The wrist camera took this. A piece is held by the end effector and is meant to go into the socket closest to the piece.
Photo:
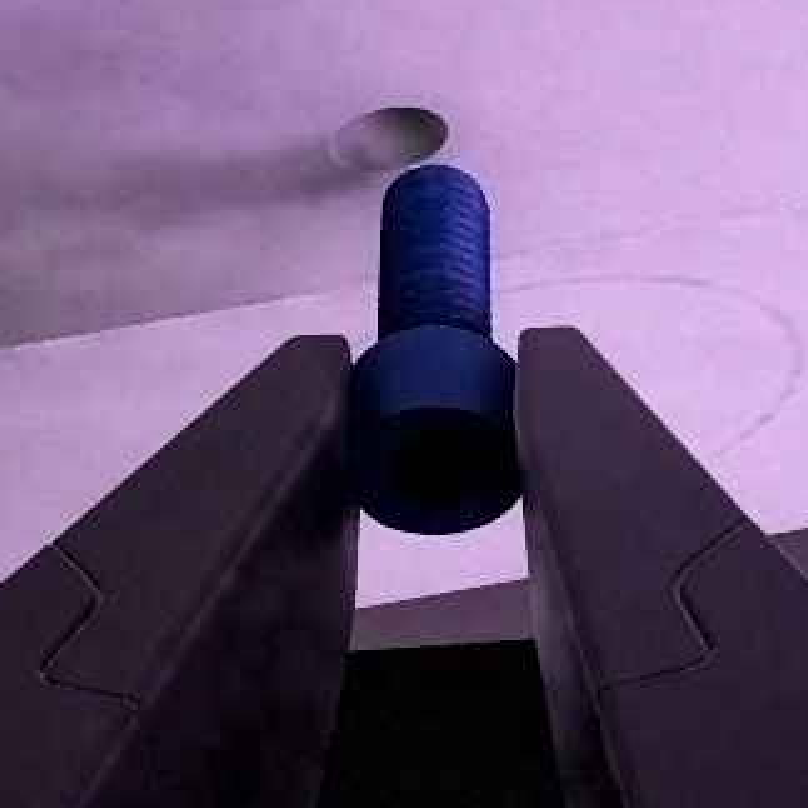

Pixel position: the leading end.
(435, 205)
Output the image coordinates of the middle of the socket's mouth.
(389, 141)
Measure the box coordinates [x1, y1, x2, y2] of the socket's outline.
[331, 109, 446, 172]
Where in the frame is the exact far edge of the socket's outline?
(395, 171)
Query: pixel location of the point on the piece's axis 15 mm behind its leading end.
(437, 341)
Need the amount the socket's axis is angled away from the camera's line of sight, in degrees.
58.2
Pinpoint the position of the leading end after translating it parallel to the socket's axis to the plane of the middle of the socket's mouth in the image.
(421, 135)
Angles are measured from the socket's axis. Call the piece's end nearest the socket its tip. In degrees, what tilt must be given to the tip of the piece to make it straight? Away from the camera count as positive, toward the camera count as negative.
-20.5°
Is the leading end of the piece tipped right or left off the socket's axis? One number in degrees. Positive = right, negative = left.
6.9
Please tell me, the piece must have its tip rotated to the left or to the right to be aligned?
To the left.
